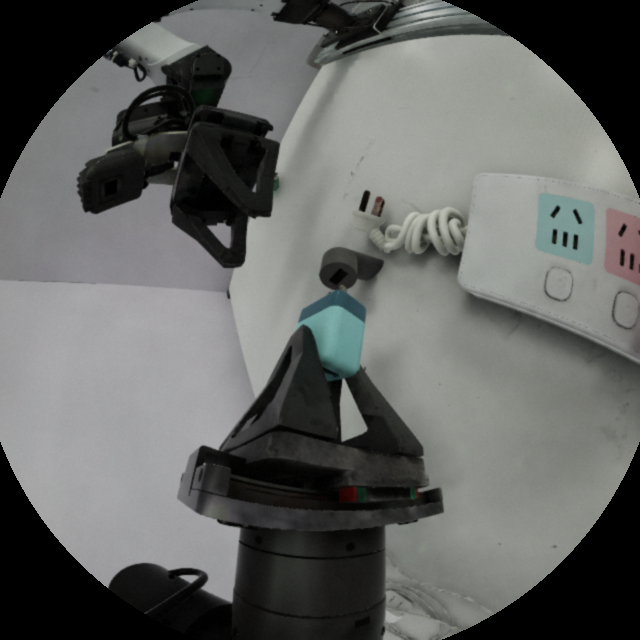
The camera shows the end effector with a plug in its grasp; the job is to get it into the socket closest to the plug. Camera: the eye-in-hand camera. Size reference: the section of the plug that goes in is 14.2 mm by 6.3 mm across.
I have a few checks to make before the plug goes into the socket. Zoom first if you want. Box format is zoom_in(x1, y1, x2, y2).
zoom_in(270, 220, 440, 390)
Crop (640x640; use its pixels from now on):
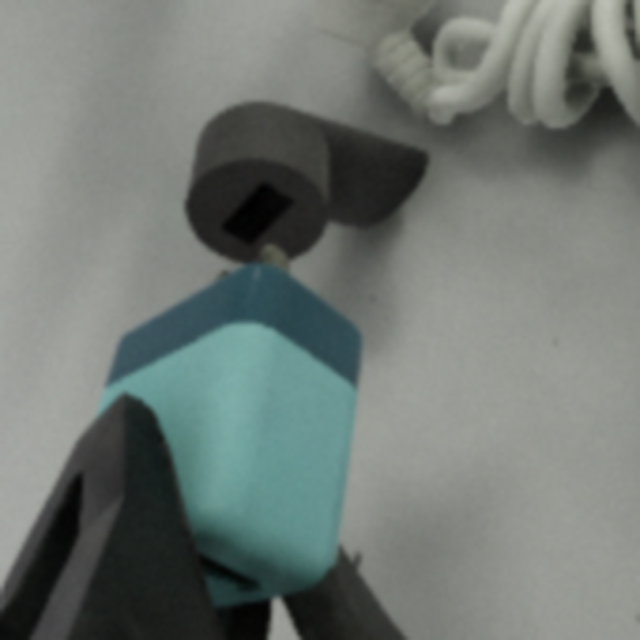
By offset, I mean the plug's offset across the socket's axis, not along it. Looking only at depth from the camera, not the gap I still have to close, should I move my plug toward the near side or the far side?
Toward the far side.
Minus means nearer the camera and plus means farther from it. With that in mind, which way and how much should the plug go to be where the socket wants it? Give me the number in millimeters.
+9.8 mm
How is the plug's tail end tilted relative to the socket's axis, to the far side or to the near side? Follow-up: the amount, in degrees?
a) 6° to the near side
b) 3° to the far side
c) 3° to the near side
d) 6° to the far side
d
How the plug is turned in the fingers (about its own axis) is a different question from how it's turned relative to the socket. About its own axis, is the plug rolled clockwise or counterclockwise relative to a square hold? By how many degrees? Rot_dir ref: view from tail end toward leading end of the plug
6° clockwise
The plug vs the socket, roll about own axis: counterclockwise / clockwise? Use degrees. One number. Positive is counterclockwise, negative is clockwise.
-9
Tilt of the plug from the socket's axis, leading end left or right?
right
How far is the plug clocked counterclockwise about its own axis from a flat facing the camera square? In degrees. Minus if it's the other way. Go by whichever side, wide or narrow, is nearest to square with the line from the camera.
-35
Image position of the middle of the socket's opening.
(256, 214)
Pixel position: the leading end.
(252, 263)
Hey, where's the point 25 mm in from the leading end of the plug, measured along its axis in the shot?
(228, 377)
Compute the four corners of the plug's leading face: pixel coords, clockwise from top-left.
(216, 270), (269, 240), (290, 256), (237, 285)
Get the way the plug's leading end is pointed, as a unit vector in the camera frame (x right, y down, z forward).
[0.20, -0.83, 0.52]
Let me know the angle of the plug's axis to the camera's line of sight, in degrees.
51
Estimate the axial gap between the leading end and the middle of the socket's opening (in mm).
25.0
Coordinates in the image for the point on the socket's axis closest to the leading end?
(248, 300)
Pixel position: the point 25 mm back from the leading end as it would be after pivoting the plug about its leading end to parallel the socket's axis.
(242, 369)
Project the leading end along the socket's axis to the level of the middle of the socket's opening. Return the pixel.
(260, 178)
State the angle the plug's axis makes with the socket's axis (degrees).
8
